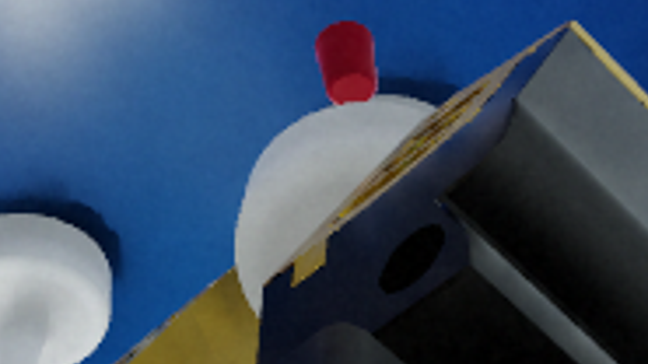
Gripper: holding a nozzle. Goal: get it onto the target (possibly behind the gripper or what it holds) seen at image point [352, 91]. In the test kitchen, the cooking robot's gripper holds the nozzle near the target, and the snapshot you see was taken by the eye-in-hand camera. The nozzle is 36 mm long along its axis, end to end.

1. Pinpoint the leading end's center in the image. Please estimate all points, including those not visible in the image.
(376, 216)

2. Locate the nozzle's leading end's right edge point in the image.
(509, 204)

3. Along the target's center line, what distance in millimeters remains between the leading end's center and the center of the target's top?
27 mm

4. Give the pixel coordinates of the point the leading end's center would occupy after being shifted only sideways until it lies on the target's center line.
(376, 227)

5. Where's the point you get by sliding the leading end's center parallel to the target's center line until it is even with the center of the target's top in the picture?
(351, 80)

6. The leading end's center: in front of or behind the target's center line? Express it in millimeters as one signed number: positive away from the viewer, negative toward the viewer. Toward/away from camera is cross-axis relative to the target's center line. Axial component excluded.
-2

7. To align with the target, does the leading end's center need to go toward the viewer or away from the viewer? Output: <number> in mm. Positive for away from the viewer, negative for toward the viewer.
2

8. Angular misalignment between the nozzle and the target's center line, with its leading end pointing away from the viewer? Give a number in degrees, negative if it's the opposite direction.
12

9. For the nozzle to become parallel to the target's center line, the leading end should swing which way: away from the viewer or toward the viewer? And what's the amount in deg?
toward, 12°

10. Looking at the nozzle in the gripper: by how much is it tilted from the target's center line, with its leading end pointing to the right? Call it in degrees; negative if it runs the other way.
10

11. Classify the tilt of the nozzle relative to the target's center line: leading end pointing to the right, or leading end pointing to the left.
right
